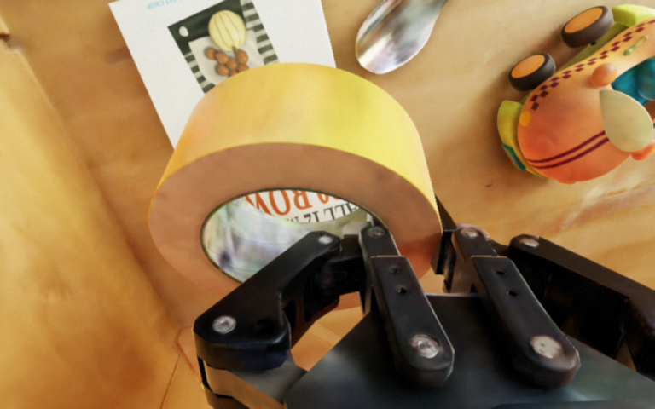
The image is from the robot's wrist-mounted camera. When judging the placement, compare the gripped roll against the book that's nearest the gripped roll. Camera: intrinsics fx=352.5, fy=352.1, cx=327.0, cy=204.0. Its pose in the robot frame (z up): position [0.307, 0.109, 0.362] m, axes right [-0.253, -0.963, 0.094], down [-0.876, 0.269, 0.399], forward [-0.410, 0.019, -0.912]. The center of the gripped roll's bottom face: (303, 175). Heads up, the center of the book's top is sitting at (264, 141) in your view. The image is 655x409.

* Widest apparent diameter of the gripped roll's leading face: 242 px
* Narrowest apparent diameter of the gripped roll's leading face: 178 px
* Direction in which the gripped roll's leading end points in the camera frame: [0.03, -0.76, 0.65]
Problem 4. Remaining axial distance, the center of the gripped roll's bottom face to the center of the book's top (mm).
Can't tell exactly when looking along the axis: probably 27 to 50 mm. A look from the side would settle it.
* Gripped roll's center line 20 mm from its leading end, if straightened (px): (305, 189)
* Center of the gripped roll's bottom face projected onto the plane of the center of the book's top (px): (301, 152)
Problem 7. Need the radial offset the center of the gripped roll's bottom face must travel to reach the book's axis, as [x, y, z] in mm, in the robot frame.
[12.7, 19.5, 0.0]
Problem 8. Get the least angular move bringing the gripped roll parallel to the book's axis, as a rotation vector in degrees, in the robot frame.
[13, 23, 0]
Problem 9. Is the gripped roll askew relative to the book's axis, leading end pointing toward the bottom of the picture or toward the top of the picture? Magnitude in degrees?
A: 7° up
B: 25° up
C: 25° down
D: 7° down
B
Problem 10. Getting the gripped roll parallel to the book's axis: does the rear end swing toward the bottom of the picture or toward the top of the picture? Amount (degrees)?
25° up
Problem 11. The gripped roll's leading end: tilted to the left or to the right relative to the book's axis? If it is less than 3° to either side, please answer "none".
Right
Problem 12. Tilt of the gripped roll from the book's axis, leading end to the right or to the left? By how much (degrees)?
6° right
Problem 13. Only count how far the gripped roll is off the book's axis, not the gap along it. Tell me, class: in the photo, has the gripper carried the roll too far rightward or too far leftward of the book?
It has carried it too far rightward.
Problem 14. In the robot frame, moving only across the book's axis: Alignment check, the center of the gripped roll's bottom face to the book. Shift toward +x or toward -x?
+x
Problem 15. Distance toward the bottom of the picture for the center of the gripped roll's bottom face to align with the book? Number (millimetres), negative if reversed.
-7
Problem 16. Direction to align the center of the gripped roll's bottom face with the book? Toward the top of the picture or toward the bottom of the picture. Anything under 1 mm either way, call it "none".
Up
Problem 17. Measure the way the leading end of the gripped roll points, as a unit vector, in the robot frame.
[0.39, -0.22, -0.90]
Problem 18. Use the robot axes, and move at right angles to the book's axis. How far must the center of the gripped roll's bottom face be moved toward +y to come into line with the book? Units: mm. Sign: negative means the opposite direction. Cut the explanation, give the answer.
19
